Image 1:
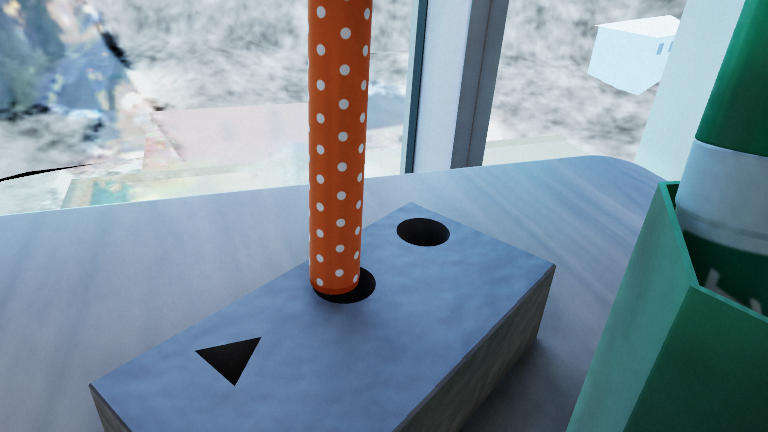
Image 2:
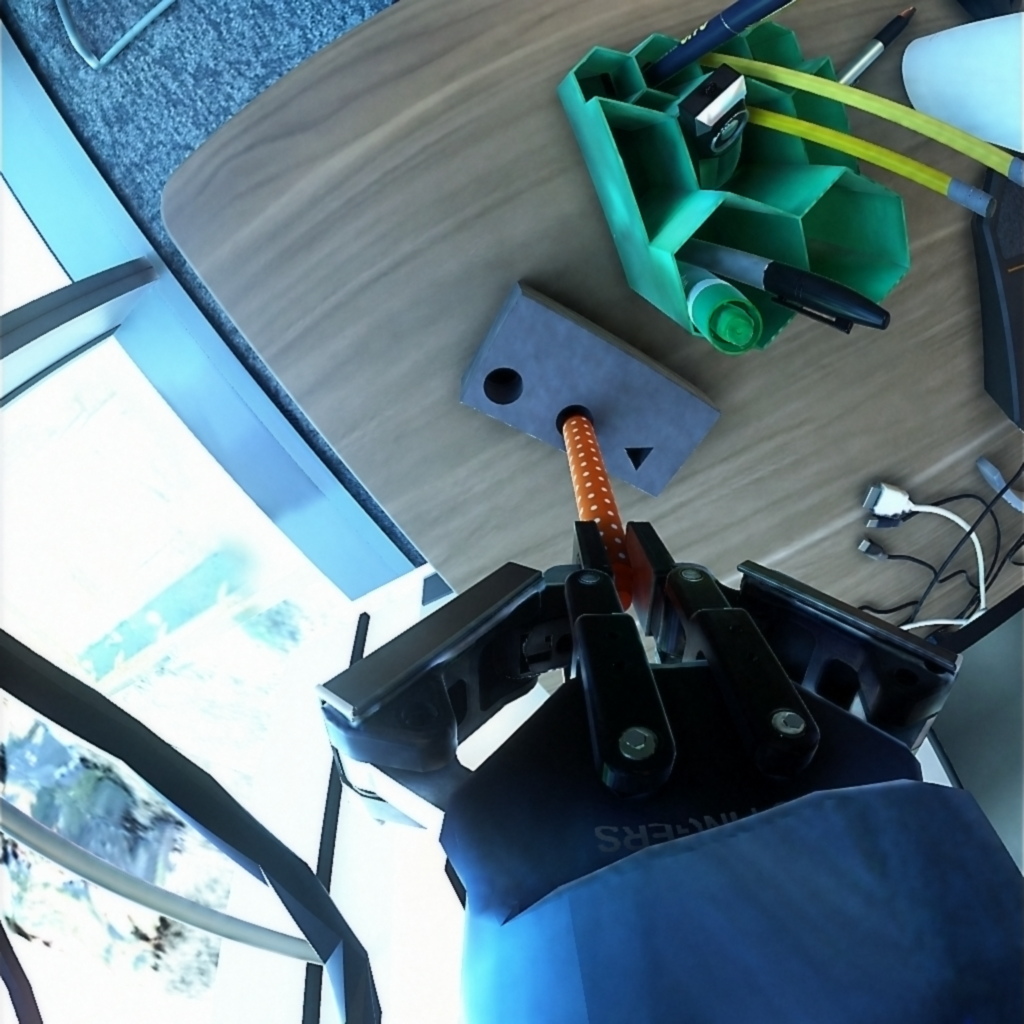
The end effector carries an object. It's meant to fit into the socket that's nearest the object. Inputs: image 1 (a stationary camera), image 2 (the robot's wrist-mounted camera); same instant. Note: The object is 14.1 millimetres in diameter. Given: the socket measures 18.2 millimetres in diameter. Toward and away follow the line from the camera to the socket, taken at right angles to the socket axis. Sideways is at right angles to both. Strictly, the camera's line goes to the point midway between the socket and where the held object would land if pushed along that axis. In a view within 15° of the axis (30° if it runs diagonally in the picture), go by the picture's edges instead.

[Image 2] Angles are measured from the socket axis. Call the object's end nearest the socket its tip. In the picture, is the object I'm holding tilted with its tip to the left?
No
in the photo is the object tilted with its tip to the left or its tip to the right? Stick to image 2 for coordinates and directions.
right
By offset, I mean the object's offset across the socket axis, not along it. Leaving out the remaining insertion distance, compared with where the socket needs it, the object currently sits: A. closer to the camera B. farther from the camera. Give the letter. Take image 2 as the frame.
B
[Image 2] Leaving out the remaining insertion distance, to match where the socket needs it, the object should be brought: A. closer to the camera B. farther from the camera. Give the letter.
A
